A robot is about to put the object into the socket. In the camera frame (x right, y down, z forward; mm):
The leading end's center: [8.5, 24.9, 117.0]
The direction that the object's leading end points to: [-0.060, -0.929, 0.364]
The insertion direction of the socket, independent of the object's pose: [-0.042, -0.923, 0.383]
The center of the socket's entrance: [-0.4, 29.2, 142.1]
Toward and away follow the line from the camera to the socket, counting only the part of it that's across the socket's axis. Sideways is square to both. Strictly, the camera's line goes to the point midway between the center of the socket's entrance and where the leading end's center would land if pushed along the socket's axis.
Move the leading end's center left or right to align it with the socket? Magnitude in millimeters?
Left, 10 mm
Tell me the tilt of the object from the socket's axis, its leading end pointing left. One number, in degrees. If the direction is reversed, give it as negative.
+1
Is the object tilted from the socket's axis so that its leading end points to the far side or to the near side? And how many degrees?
Near side, 1°
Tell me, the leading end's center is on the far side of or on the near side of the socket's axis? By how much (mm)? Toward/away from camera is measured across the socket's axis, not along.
Near side, 24 mm
